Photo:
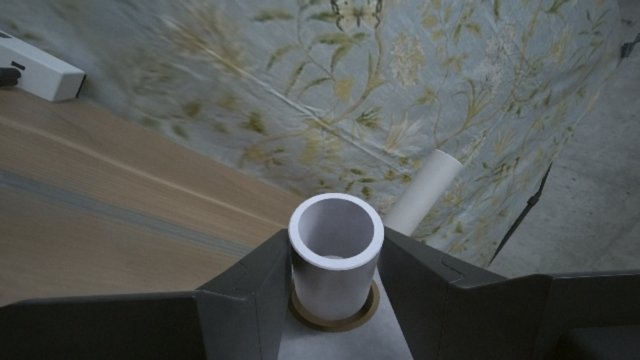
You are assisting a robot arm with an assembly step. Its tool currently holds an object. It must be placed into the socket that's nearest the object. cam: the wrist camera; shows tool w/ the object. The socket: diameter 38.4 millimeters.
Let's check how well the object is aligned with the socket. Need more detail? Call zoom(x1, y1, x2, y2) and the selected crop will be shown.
zoom(210, 90, 480, 360)
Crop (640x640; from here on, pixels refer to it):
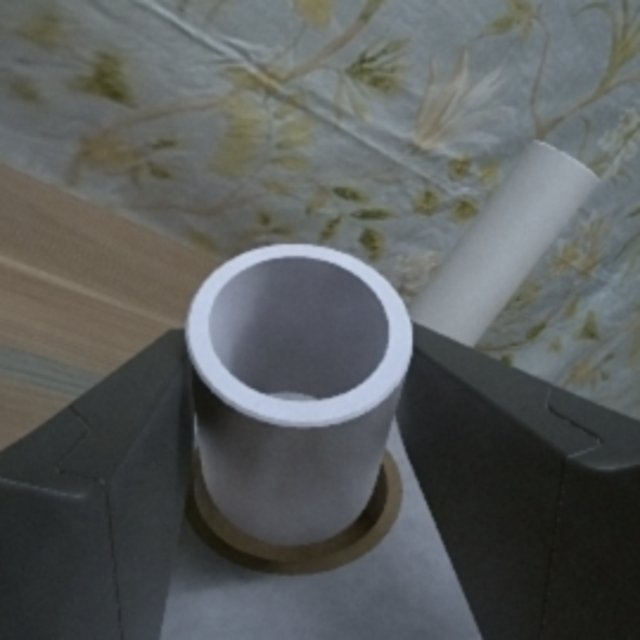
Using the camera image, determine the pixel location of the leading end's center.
x=289, y=453
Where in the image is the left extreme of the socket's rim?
x=195, y=479
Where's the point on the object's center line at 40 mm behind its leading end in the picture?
x=298, y=324
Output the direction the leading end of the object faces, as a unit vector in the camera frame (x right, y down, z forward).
[0.00, 0.74, 0.67]
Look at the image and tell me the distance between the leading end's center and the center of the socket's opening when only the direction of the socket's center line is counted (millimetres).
8 mm
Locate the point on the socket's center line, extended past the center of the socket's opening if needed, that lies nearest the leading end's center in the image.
x=289, y=444
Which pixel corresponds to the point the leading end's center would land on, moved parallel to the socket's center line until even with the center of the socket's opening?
x=290, y=487
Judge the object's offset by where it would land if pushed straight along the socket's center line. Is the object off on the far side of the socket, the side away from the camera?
No
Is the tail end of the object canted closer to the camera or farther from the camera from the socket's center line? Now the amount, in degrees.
closer, 21.5°
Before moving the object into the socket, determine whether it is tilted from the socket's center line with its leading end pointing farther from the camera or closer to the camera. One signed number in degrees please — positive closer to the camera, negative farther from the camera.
-21.5
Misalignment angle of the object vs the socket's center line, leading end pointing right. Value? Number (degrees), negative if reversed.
-3.0
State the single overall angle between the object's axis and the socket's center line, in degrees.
21.7°
